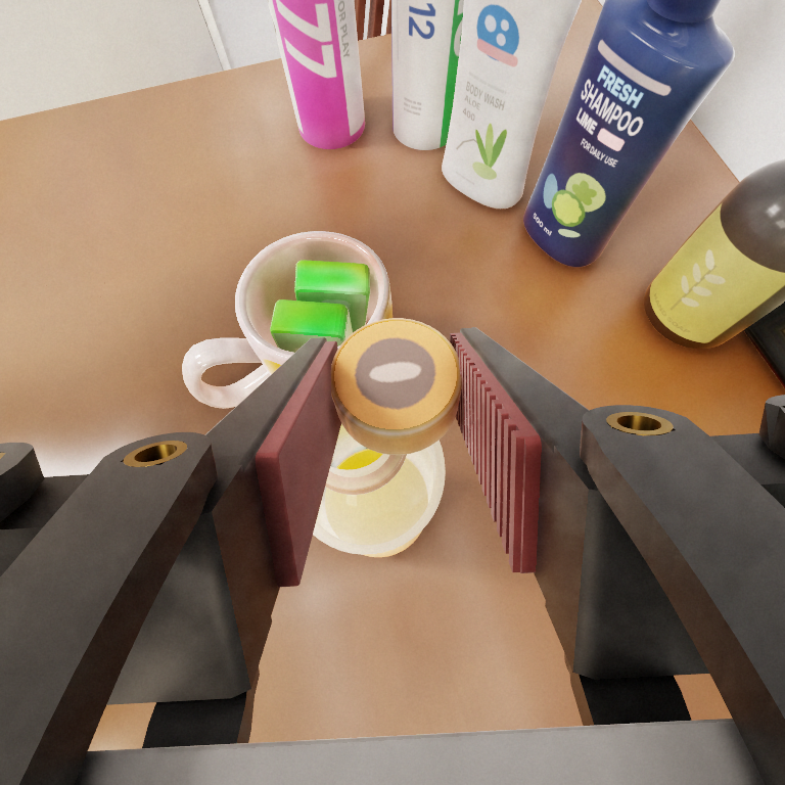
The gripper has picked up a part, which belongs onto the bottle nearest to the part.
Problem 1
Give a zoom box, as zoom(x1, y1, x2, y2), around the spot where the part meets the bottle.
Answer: zoom(230, 220, 540, 530)
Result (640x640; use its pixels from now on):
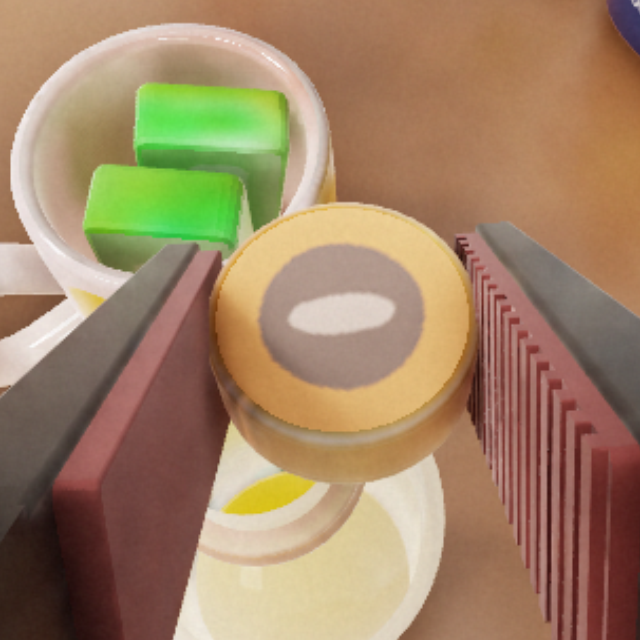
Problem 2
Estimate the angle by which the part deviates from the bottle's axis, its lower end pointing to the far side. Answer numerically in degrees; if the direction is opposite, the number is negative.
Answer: -4.6
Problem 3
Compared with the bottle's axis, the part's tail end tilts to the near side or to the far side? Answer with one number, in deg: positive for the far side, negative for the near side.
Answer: 4.6
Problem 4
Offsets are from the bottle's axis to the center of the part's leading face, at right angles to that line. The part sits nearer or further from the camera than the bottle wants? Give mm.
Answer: Further, 0.9 mm.
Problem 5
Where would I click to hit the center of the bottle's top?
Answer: (254, 445)
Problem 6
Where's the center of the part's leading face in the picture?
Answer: (345, 363)
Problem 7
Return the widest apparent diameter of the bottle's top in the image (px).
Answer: 220
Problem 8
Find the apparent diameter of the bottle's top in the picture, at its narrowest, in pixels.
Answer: 205
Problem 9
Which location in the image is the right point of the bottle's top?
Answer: (362, 425)
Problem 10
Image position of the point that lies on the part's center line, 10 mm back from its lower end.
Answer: (342, 328)
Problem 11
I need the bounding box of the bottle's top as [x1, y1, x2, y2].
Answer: [147, 344, 364, 555]
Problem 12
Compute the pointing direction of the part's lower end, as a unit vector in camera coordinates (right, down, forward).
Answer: [0.04, 0.43, 0.90]
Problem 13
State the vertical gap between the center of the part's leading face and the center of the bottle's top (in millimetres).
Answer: 25.8
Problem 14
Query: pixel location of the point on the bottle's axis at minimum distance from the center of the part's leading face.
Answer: (234, 391)
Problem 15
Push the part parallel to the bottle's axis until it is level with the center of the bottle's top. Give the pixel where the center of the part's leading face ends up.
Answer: (346, 422)
